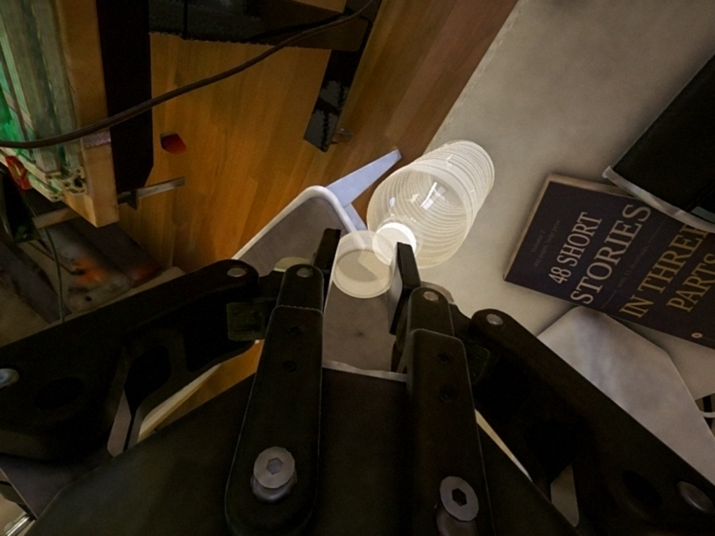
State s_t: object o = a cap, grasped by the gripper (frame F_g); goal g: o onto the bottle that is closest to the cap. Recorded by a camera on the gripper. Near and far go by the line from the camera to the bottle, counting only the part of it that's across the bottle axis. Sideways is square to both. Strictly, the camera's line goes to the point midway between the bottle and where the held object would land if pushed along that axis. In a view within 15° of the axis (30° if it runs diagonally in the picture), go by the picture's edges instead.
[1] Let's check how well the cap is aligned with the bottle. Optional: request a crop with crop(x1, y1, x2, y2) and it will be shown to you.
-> crop(300, 160, 470, 330)
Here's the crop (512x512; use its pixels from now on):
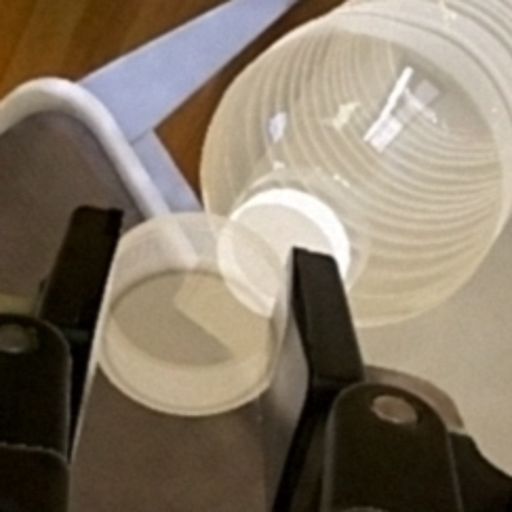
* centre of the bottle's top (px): x=275, y=263
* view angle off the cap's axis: 34°
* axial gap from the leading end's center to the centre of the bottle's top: 28.2 mm
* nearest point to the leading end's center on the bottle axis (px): x=206, y=338
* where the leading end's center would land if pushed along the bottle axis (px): x=264, y=226
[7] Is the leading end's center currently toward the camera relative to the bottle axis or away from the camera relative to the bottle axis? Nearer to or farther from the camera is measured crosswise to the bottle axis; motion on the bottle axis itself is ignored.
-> toward
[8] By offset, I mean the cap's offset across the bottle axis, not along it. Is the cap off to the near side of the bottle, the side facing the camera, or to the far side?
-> near
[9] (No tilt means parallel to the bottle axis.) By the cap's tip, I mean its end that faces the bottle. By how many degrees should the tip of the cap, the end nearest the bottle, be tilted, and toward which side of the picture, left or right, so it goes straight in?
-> 21° to the right
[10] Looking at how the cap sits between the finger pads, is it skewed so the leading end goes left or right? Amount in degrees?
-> 0°
